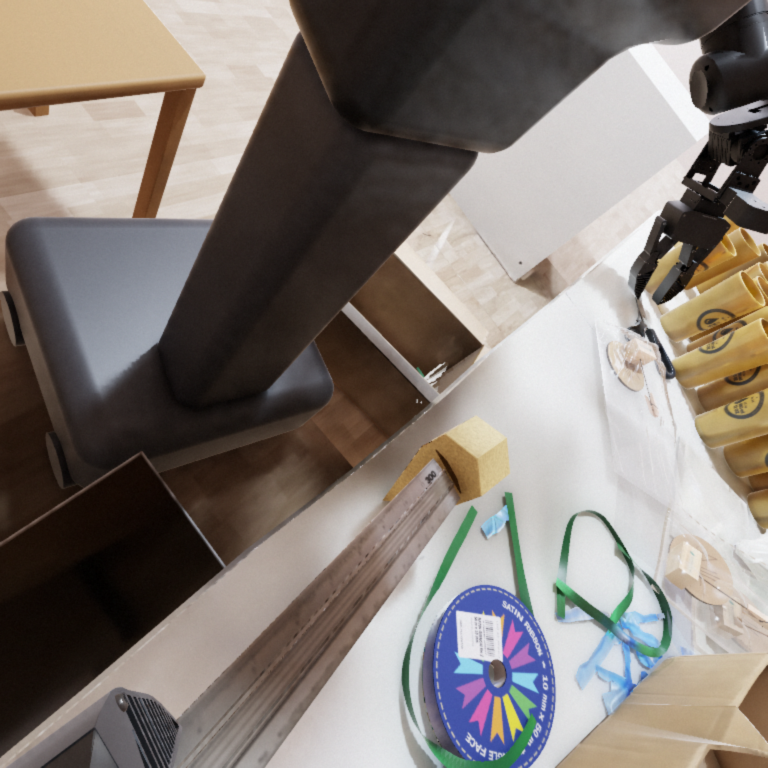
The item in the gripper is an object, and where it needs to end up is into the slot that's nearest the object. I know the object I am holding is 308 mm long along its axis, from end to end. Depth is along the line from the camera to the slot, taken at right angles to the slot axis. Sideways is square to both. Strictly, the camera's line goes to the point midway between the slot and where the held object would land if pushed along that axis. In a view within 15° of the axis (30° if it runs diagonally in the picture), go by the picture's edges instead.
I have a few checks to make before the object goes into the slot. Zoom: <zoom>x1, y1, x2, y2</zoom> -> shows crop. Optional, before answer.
<zoom>290, 370, 530, 610</zoom>
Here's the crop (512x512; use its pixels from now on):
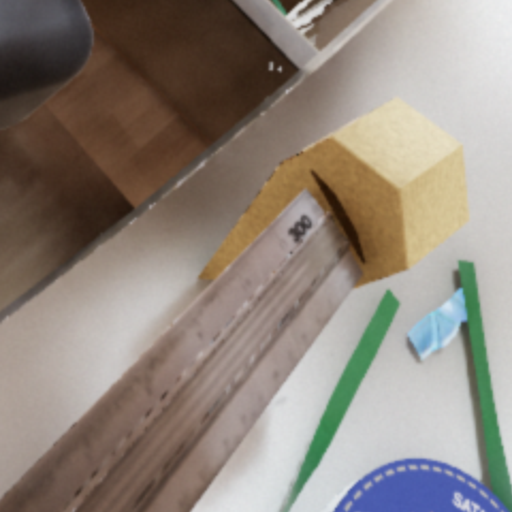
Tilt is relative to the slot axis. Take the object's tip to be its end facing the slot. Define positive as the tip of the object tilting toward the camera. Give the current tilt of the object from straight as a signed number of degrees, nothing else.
-15
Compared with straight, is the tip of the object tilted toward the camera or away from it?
The tip is tilted 15° away from the camera.
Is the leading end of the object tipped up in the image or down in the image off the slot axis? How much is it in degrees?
up, 8 degrees
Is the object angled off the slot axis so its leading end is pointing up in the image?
yes
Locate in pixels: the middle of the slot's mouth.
(341, 214)
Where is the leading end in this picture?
(336, 230)
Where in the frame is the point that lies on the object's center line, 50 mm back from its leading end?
(271, 306)
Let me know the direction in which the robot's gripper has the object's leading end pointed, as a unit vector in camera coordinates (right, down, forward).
[0.46, -0.25, 0.85]
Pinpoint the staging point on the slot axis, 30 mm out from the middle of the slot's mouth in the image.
(280, 256)
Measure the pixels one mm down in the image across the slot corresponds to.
3.3
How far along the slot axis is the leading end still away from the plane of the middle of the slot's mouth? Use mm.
4.7 mm
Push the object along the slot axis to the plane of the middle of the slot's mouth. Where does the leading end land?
(345, 223)
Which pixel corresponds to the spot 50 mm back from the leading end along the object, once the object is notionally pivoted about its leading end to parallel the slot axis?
(229, 304)
